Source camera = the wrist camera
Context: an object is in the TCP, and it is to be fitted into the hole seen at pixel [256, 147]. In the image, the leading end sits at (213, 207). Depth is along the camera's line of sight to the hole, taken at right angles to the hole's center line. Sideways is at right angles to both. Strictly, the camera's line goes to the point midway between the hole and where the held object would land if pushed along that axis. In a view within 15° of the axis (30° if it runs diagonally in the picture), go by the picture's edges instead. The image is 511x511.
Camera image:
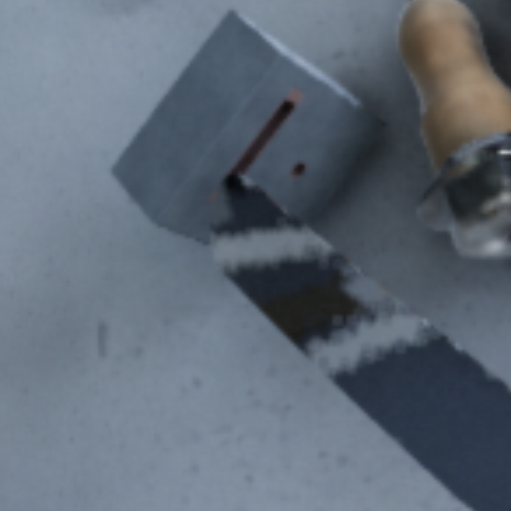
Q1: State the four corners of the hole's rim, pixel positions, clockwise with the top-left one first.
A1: (286, 98), (296, 104), (227, 195), (216, 190)
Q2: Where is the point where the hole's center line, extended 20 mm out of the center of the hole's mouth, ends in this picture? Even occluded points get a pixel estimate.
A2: (297, 187)
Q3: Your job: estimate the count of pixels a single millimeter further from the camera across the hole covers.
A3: 2.3
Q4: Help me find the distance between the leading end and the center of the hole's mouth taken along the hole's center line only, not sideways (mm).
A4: 7.6 mm
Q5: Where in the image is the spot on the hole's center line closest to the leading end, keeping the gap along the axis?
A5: (271, 162)
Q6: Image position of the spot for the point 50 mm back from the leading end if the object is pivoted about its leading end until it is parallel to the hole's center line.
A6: (324, 324)
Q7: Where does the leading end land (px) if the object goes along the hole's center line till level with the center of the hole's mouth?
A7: (199, 191)
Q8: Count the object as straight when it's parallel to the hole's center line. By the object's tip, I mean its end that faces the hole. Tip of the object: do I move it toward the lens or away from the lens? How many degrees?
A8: Toward the lens, 13.2°
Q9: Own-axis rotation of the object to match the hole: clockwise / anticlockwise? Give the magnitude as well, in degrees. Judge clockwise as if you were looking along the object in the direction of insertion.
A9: Clockwise, 25.5°
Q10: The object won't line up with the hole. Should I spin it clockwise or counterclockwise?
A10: Spin it 25.5° clockwise.
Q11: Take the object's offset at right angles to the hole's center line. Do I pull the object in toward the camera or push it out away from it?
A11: Push it out away from the camera, 3.8 mm.
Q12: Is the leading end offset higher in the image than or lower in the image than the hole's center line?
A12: Lower
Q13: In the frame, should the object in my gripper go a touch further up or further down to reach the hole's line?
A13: up
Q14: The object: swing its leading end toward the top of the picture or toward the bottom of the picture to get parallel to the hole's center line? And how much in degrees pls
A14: Up, 3.4°
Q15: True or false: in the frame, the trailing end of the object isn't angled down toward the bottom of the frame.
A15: True
